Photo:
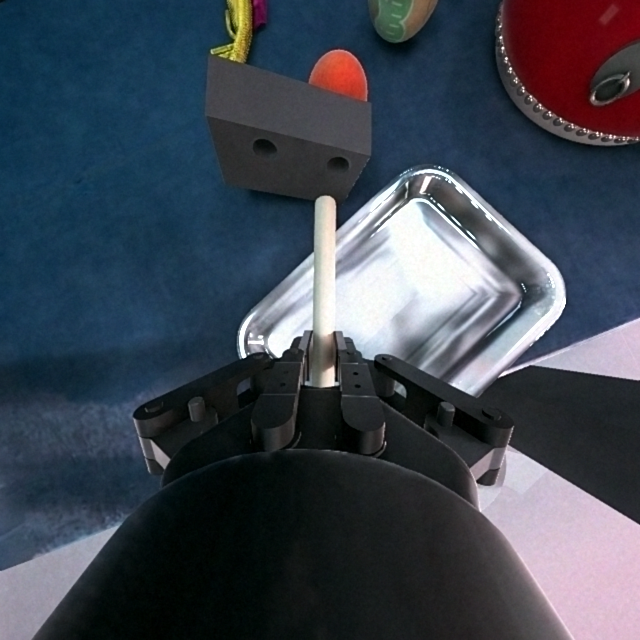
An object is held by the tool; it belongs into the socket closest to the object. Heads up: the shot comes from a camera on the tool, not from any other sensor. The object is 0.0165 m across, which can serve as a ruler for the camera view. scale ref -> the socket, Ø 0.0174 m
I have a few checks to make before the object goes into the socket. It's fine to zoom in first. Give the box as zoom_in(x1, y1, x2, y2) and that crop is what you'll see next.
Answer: zoom_in(240, 100, 410, 270)
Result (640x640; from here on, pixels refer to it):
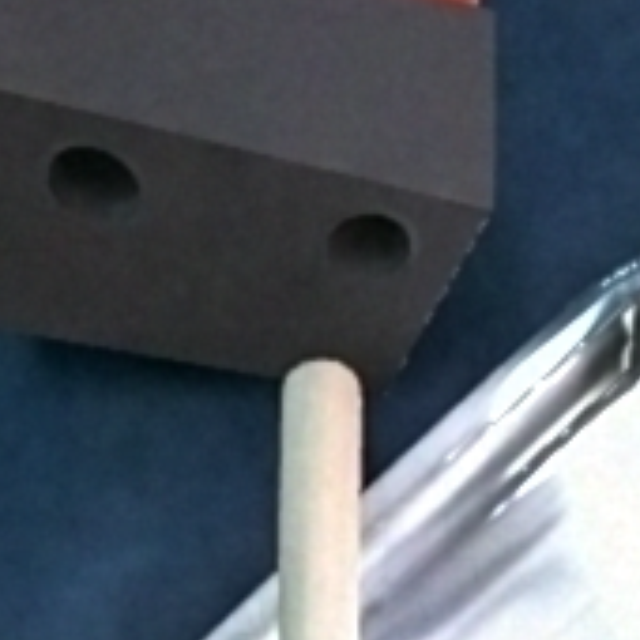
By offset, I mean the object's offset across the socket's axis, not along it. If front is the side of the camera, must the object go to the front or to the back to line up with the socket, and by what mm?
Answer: To the front, 7.3 mm.
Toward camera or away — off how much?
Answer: 7.3 mm away from the camera.
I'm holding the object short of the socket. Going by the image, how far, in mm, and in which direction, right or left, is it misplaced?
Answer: 9.3 mm, left
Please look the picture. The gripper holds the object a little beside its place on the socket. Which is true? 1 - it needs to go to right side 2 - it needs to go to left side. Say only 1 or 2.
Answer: 1
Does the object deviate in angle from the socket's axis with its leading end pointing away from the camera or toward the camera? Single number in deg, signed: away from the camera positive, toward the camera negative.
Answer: 1
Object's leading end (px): [321, 378]
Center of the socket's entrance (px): [367, 248]
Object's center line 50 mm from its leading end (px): [317, 603]
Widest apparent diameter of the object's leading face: 69 px
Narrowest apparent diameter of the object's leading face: 45 px
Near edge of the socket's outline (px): [369, 213]
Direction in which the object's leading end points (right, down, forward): [0.02, -0.99, 0.10]
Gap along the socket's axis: 23.0 mm
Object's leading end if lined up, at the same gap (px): [366, 354]
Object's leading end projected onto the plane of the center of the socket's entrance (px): [323, 276]
